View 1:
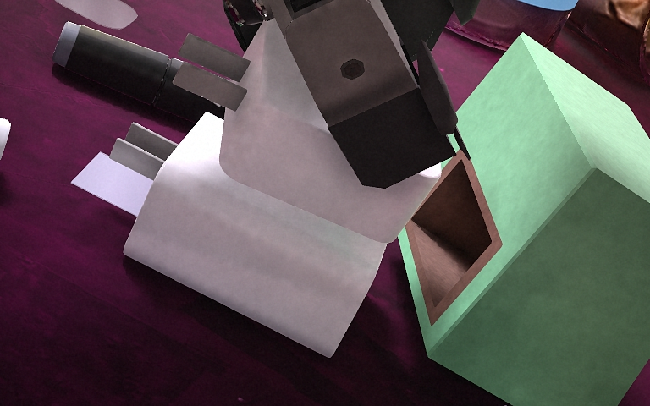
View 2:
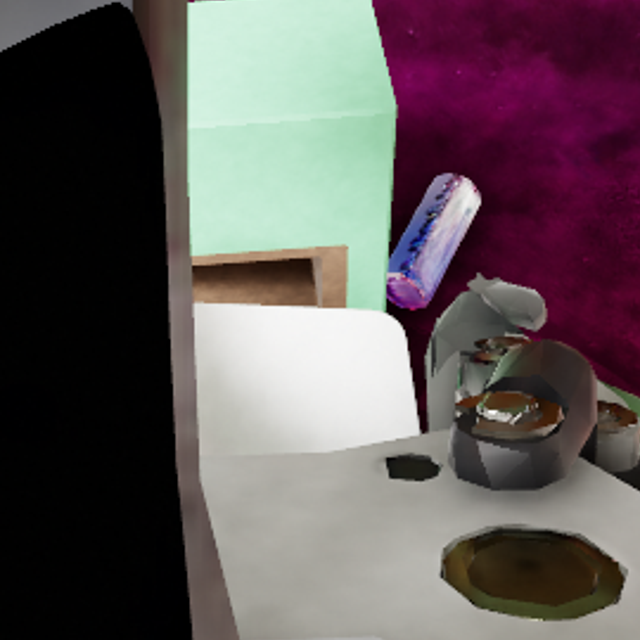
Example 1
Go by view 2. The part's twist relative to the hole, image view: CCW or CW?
CW
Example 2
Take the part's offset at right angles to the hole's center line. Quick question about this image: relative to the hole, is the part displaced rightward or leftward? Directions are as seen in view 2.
It's displaced rightward.
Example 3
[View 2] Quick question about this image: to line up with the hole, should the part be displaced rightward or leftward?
It should be displaced leftward.
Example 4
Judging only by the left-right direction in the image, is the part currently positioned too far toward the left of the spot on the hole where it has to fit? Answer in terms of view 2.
No
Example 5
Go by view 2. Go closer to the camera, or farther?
Farther.
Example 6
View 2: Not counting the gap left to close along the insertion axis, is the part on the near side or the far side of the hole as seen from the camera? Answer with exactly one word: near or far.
near
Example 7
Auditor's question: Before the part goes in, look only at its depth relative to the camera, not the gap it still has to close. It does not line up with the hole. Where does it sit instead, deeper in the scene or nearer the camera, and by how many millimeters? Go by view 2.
Nearer the camera, 14.4 mm
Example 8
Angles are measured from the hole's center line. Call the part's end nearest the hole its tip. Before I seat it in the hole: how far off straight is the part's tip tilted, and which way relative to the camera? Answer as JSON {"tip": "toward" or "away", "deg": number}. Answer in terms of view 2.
{"tip": "toward", "deg": 8}
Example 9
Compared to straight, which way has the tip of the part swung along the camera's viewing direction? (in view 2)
Toward the camera
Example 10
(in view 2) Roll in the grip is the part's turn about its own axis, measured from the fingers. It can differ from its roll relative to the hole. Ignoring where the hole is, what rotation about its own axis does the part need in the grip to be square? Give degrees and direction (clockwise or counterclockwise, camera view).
11° counterclockwise
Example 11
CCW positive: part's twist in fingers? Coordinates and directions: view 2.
-11°
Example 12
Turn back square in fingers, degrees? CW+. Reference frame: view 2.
-11°
